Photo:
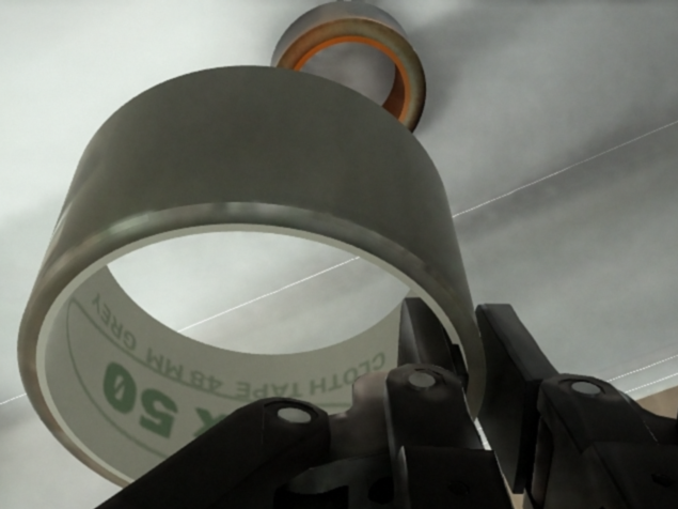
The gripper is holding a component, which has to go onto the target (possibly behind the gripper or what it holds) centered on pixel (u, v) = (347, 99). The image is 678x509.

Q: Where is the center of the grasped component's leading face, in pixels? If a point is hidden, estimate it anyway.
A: x=262, y=238
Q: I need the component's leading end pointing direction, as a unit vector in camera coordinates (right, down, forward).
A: [0.00, -0.67, 0.74]
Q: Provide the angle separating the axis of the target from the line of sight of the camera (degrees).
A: 19 degrees
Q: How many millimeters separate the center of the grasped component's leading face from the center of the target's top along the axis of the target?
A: 75 mm
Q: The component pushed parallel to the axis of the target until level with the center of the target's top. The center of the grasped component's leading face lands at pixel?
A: x=266, y=123
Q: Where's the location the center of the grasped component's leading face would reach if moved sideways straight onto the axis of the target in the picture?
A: x=370, y=208
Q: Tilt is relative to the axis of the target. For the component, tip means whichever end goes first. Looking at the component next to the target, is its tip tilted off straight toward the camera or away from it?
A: Its tip is tilted off toward the camera.
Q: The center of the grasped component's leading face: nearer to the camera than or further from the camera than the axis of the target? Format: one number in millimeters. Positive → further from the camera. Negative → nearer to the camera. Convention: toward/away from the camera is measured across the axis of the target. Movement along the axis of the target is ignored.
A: 5
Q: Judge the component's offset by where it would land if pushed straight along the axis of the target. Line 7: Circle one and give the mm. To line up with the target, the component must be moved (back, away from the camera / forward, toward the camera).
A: Forward, toward the camera, 5 mm
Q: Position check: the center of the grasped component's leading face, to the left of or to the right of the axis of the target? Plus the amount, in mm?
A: Left, 25 mm
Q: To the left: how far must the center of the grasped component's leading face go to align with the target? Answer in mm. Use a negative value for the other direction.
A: -25
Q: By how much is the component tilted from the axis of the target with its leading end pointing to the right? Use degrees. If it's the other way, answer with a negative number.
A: 2
